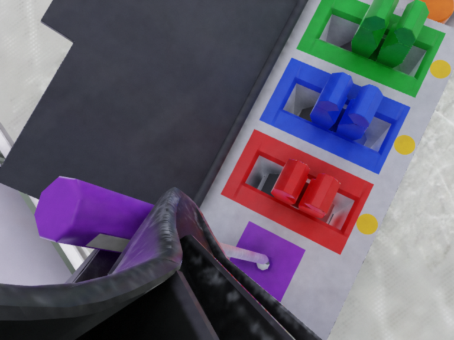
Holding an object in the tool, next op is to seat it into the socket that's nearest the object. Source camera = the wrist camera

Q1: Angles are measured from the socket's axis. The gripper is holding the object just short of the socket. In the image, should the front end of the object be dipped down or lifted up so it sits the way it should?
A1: up
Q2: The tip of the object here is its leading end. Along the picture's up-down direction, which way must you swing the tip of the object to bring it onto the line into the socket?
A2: Upward
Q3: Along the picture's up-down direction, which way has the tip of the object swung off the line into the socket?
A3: Downward
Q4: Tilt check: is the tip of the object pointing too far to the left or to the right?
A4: right
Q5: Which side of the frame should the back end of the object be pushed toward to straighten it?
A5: Right
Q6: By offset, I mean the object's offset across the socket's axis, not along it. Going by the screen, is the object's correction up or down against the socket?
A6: The correction is down on the screen.
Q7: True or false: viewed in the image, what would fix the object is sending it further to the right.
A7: False
